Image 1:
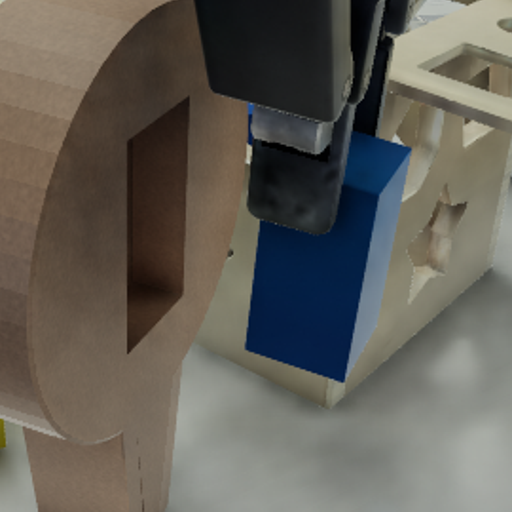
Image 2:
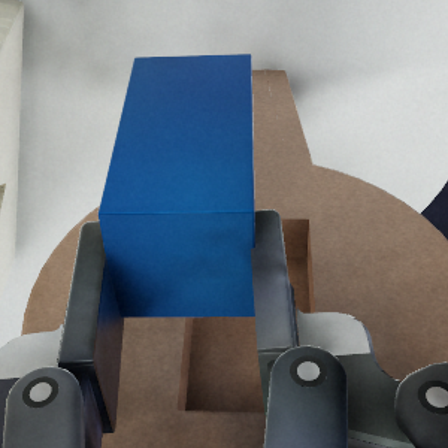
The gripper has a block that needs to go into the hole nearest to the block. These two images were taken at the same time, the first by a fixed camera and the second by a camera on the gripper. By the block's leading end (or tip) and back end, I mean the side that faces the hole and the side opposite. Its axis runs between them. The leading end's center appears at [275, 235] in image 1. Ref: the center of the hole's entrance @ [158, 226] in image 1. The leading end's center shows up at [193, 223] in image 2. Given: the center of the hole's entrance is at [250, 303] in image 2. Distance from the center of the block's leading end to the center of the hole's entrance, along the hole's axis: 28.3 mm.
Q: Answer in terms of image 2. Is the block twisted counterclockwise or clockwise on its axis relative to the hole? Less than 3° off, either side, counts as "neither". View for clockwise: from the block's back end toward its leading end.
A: neither

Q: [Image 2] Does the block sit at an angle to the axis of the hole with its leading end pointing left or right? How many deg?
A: 0.0°

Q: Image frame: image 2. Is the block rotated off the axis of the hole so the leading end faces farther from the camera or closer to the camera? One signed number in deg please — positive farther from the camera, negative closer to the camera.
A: -2.8

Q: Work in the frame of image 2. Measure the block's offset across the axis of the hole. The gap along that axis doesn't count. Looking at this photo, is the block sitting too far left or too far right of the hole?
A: It's sitting too far left.

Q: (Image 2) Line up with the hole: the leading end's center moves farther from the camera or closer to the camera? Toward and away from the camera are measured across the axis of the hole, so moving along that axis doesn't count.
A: closer

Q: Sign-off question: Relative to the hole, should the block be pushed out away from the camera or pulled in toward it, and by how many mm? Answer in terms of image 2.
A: In toward the camera, 2 mm
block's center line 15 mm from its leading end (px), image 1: [327, 251]
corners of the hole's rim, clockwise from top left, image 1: [127, 140], [189, 95], [183, 295], [126, 355]
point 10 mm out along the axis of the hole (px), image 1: [192, 235]
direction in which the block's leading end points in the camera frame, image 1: [-0.94, -0.30, 0.18]
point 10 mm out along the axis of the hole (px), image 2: [250, 278]
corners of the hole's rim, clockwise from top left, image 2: [195, 218], [308, 218], [322, 414], [176, 410]
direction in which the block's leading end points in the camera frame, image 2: [0.06, 0.80, 0.59]
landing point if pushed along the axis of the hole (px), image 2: [200, 299]
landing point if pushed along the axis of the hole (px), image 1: [180, 209]
